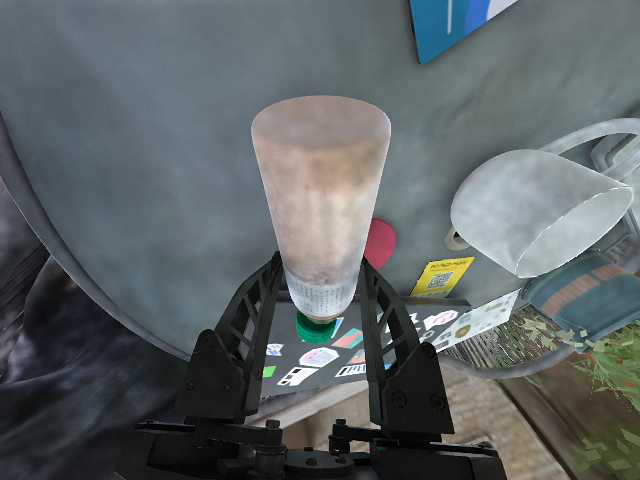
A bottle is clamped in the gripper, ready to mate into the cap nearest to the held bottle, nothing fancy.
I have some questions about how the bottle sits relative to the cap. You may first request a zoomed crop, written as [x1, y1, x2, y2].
[180, 190, 420, 430]
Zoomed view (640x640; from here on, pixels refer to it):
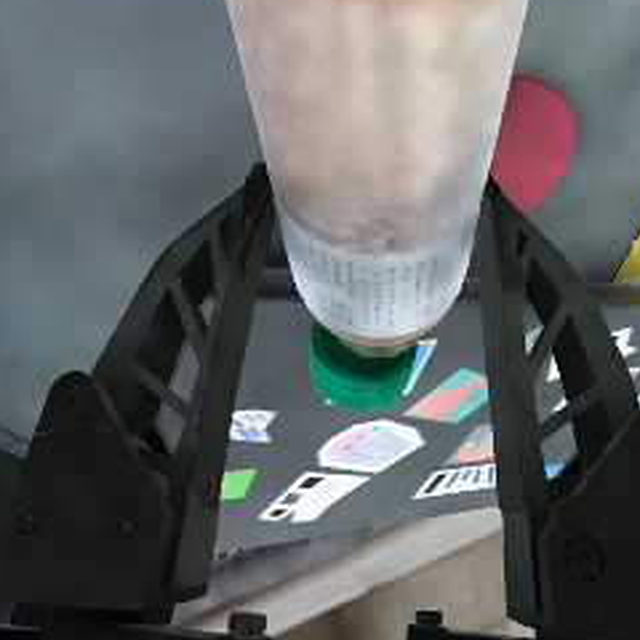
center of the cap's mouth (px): [364, 336]
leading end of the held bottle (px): [378, 308]
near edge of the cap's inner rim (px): [358, 374]
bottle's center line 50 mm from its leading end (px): [378, 235]
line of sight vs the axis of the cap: 41°
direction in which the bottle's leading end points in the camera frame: [0.01, 0.65, 0.76]
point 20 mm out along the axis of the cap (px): [369, 298]
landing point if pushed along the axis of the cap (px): [373, 346]
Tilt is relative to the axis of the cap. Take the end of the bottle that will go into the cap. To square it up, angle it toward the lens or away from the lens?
Toward the lens
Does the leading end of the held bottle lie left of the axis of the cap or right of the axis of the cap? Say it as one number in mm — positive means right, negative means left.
4
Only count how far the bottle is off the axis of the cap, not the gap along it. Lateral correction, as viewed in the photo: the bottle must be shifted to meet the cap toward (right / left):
Left
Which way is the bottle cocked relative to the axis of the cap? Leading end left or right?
right
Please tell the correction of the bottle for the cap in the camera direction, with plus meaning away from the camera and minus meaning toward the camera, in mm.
+4 mm
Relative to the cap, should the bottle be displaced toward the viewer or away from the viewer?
Away from the viewer
